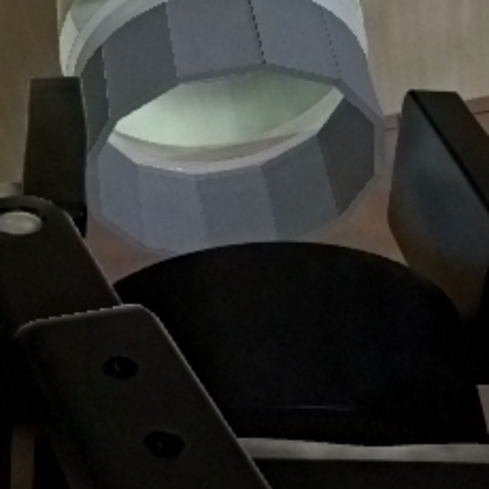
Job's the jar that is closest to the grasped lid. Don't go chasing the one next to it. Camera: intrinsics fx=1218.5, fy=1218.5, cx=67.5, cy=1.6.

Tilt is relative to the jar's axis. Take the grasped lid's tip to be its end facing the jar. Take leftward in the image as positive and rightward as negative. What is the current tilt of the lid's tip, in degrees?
-4°
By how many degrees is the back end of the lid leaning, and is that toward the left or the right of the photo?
4°, toward the left.
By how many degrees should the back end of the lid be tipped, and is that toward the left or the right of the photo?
4°, toward the right.
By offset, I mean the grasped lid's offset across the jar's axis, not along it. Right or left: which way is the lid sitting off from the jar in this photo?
left
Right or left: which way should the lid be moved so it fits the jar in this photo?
right
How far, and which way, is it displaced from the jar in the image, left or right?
2 mm left
